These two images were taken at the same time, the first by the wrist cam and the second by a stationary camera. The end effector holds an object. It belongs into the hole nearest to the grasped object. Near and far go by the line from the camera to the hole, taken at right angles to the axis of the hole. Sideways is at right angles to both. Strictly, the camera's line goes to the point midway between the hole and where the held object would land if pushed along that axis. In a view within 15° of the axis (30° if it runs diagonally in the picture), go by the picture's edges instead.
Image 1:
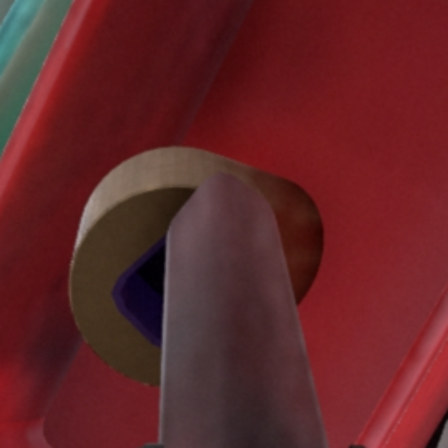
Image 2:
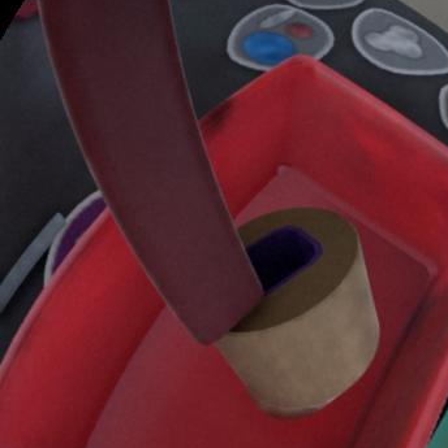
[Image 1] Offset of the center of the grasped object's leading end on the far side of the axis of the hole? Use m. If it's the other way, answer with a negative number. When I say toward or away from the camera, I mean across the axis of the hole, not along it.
-0.012
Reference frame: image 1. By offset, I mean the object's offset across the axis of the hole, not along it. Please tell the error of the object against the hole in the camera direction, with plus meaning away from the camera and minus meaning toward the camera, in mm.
-12 mm
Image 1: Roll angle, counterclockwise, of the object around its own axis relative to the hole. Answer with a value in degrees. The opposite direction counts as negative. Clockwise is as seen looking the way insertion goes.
+8
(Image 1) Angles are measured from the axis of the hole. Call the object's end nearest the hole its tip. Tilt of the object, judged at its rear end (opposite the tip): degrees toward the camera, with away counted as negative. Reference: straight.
2°
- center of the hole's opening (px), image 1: (176, 291)
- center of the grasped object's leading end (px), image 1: (220, 226)
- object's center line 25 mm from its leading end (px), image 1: (225, 270)
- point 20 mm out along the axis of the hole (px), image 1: (176, 333)
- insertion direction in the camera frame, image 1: [0.02, -0.45, 0.89]
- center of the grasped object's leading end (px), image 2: (220, 304)
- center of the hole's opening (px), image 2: (270, 259)
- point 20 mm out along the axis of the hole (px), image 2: (239, 173)
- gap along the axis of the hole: 0.001 m
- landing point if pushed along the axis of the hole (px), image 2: (221, 306)
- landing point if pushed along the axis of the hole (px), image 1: (220, 224)
